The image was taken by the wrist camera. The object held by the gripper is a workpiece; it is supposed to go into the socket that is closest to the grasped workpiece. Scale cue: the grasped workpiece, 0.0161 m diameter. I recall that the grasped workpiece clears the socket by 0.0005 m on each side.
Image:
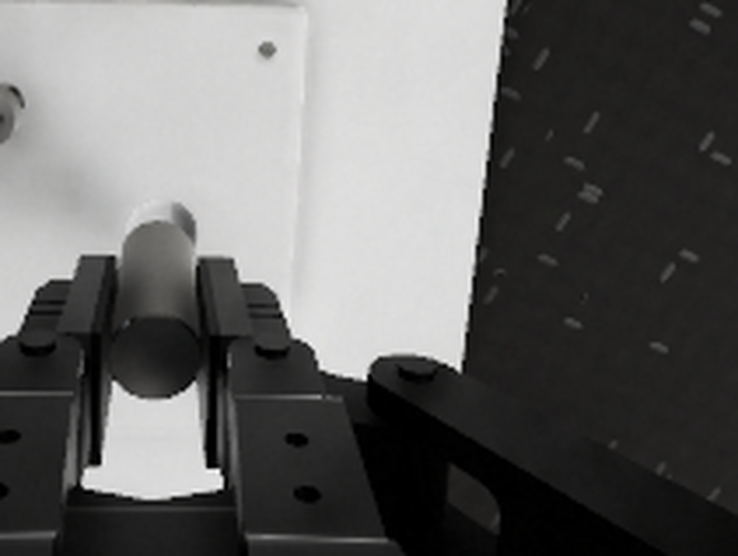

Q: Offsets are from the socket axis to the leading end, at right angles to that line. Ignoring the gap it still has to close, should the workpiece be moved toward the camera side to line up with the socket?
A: No

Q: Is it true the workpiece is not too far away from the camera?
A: Yes

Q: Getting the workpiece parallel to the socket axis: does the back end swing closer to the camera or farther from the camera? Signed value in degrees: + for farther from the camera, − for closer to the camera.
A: 0
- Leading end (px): (157, 254)
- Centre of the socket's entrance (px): (161, 233)
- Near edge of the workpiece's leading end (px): (159, 219)
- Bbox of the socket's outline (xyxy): [127, 200, 196, 266]
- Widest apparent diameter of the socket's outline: 70 px
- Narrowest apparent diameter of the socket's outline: 66 px
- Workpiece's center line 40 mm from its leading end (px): (155, 334)
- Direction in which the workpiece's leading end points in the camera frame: [-0.01, -0.26, 0.97]
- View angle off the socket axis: 20 degrees
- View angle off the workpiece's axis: 21 degrees

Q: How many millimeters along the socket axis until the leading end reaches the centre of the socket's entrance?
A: Hard to tell at this size: about 11 to 33 mm. A closer look would settle it.
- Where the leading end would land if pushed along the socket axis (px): (159, 224)
